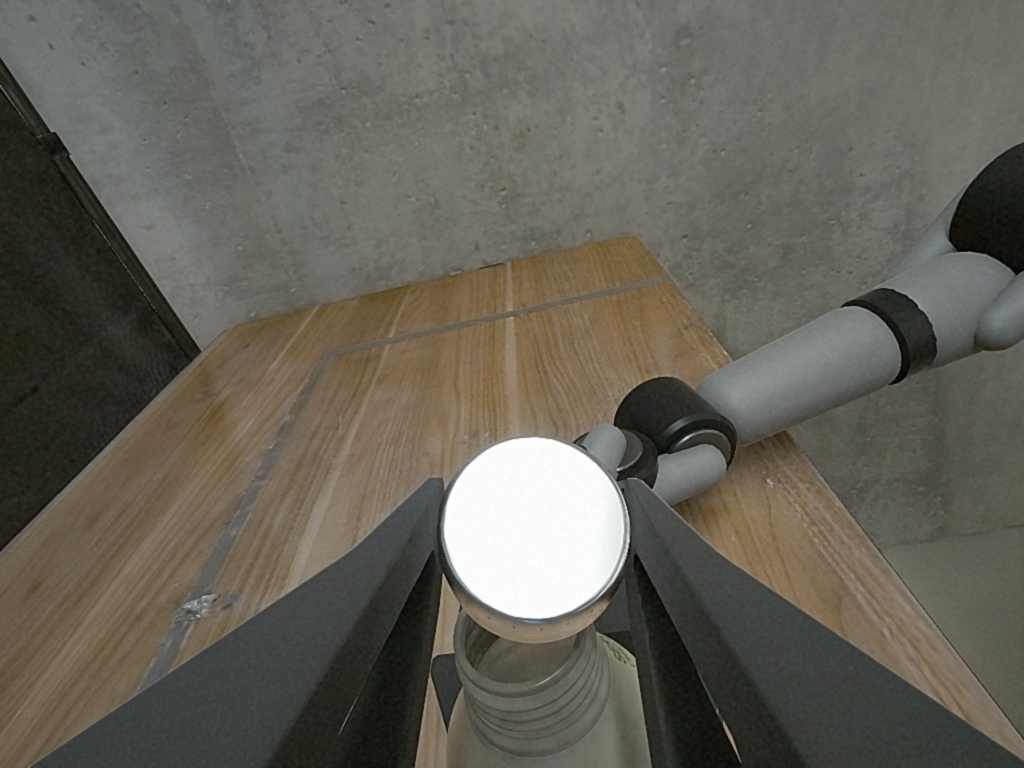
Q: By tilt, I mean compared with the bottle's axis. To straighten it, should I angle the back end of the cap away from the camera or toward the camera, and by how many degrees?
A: Away from the camera, 29 degrees
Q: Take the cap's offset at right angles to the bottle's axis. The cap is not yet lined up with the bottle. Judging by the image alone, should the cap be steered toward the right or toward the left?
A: Toward the left
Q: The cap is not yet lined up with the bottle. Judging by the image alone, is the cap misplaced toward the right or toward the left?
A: Toward the right
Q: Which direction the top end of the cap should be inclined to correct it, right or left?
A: It should be inclined to the left.
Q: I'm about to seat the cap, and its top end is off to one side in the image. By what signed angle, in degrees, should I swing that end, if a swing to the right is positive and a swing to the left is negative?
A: -4°
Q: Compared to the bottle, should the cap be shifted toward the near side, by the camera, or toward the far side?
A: Toward the far side, 3 mm.
